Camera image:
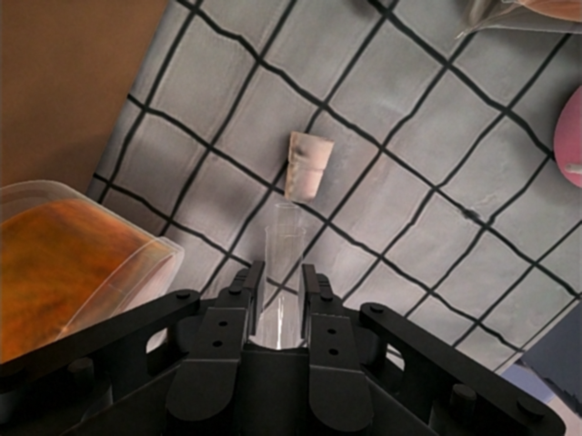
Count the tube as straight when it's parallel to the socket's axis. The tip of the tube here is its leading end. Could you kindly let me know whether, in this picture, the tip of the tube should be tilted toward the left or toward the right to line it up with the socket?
The tip should be tilted toward the right.

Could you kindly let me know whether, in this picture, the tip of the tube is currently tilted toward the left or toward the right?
The tip is tilted toward the left.

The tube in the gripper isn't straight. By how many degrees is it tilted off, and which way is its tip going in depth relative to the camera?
3.4°, tip away from the camera

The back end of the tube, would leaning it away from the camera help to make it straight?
Yes

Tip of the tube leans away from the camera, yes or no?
Yes

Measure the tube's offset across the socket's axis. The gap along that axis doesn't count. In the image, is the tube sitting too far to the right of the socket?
No

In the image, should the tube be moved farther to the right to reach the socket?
Yes

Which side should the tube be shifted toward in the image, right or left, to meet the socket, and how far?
Right, 5.0 mm
